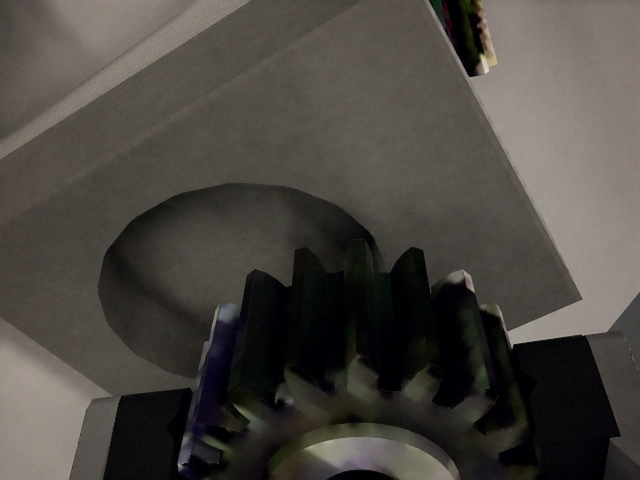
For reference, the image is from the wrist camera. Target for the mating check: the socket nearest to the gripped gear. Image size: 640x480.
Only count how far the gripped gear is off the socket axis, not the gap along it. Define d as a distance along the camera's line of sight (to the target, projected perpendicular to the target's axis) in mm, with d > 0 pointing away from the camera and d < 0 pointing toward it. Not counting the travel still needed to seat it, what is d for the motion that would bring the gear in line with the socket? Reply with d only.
1.1
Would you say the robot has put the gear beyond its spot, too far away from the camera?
No
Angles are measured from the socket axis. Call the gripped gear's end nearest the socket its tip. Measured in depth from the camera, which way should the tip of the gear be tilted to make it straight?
Toward the camera
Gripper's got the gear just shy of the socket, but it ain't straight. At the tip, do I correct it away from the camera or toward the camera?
Toward
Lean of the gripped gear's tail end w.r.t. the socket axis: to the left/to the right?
Left
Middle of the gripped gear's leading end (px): (356, 365)
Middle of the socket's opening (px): (245, 296)
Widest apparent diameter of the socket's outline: 289 px
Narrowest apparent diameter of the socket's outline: 201 px
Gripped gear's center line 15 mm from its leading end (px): (358, 435)
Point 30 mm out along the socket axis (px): (249, 437)
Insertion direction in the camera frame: [-0.09, -0.67, 0.74]
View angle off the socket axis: 46 deg
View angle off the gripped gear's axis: 44 deg
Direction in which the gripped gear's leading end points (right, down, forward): [0.02, -0.56, 0.83]
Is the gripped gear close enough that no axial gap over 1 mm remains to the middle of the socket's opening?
No
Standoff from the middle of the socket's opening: 19.0 mm
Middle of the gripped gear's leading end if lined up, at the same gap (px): (247, 379)
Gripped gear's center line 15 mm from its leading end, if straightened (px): (369, 444)
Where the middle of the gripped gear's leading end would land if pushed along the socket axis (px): (343, 283)
